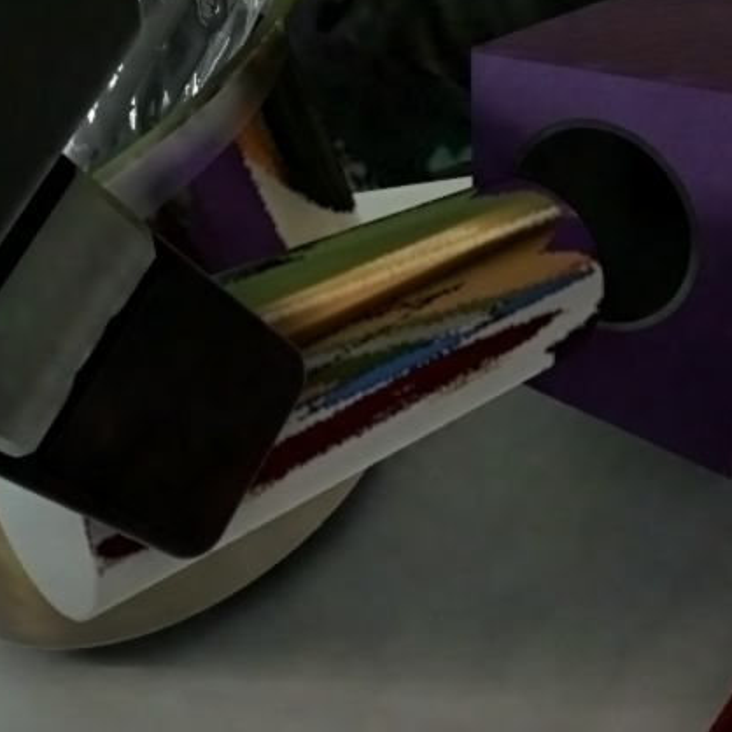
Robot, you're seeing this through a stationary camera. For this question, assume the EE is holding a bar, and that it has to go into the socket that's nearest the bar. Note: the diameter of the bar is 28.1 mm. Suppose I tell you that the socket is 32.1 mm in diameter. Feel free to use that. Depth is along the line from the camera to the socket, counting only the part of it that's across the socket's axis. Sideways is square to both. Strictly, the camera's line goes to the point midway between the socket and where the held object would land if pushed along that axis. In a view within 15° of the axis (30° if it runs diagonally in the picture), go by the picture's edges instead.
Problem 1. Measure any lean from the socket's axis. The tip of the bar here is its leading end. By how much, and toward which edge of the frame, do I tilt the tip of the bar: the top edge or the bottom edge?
4° toward the top edge
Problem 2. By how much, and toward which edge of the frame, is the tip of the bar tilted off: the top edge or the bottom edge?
4° toward the bottom edge
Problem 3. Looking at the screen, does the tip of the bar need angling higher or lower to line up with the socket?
Higher
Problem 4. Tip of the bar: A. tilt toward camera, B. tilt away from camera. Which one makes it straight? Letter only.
A
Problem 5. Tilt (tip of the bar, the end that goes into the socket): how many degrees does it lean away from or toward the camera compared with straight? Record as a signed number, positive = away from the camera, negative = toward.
3°
